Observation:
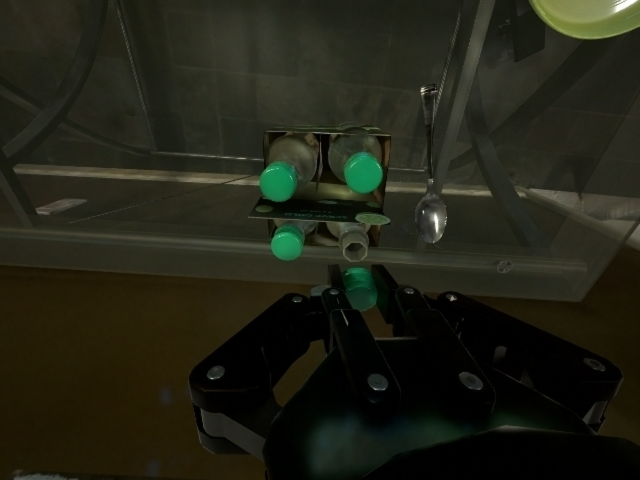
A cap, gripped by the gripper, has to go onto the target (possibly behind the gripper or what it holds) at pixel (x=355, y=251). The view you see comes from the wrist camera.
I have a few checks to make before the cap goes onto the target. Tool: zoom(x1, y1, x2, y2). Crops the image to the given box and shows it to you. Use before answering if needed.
zoom(300, 240, 400, 340)
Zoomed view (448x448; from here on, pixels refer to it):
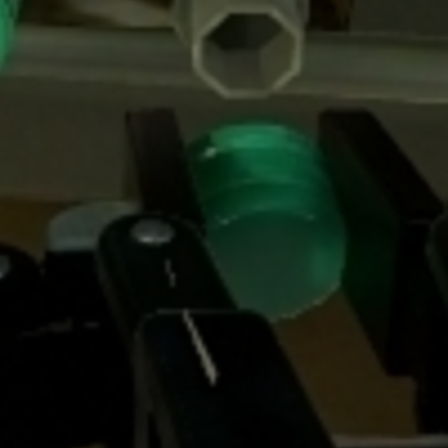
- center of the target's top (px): (247, 53)
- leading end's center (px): (243, 181)
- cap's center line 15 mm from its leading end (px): (259, 260)
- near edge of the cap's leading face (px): (233, 122)
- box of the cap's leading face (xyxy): [159, 121, 326, 237]
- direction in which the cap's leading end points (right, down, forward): [-0.04, -0.61, 0.79]
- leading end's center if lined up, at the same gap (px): (269, 176)
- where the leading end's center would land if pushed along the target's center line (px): (225, 58)
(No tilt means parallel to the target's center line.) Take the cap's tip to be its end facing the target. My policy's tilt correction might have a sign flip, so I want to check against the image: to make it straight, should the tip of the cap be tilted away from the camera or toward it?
The tip should be tilted away from the camera.
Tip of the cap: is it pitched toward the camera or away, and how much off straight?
Toward, 9°
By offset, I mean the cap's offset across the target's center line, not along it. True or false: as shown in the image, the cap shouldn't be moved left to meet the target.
True
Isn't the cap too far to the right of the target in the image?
No
